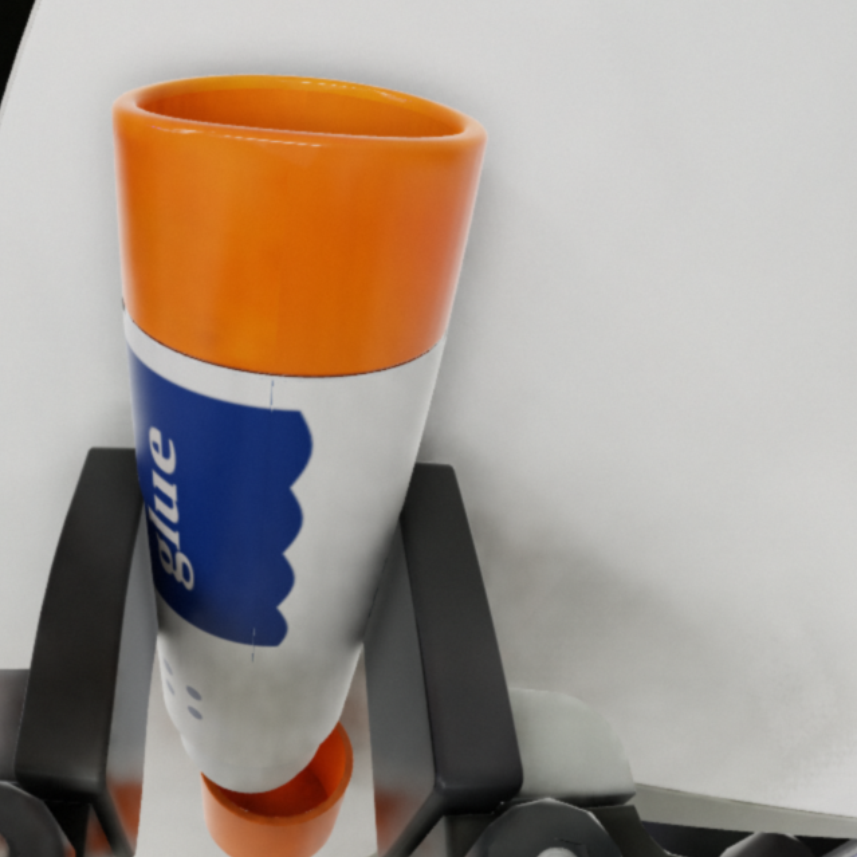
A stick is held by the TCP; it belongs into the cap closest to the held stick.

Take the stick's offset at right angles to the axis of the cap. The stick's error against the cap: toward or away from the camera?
Away
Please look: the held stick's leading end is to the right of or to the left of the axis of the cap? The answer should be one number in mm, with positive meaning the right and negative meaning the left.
-4.9
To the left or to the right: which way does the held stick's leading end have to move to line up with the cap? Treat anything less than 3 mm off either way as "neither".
Right
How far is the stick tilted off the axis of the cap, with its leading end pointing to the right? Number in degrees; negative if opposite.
-1
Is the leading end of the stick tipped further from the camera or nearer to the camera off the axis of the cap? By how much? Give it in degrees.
Further, 4°
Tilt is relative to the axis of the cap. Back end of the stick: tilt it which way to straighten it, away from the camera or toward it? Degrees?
Away from the camera, 4°
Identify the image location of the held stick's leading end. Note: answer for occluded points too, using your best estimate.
(249, 736)
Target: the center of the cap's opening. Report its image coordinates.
(276, 754)
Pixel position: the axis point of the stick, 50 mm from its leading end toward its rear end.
(267, 532)
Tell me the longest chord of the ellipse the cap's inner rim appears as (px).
139 px
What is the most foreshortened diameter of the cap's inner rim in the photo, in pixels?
120 px
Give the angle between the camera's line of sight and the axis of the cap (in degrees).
29°
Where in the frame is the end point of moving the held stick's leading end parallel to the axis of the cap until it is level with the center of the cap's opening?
(249, 749)
